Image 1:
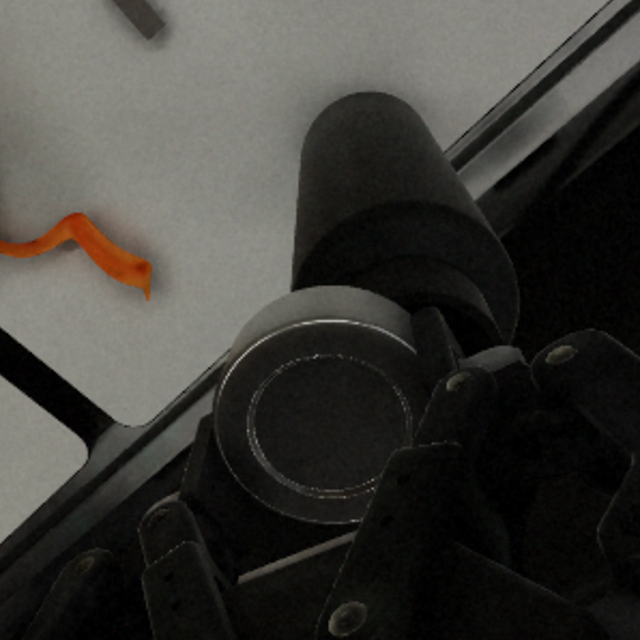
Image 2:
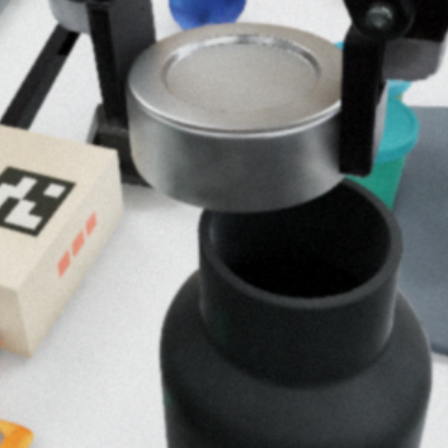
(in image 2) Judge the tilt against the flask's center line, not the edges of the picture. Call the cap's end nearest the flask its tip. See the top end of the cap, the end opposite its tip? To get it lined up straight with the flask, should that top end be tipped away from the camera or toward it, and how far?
Toward the camera, 4 degrees.
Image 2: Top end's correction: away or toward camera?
toward
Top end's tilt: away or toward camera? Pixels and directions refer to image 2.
away
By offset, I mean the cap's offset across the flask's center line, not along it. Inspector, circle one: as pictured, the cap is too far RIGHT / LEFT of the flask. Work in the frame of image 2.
Left
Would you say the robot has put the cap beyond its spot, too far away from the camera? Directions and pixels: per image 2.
Yes
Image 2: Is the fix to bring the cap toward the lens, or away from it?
Toward the lens, 18.3 mm.
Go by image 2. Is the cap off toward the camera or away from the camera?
away from the camera
